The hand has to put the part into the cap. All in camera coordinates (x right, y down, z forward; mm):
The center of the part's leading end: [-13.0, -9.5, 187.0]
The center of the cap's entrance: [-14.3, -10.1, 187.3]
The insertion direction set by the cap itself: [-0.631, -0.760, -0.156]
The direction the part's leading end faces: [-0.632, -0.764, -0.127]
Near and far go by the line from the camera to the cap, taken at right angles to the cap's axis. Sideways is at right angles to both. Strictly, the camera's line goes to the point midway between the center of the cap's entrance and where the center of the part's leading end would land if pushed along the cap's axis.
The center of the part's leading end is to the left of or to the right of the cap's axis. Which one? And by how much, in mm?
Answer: Right, 0.5 mm
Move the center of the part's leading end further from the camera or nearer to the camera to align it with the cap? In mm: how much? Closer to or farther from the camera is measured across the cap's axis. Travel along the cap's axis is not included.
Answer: Further, 0.4 mm
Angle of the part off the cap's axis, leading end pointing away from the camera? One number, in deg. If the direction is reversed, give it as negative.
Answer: 2
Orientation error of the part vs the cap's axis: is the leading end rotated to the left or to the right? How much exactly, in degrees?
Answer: 0 degrees
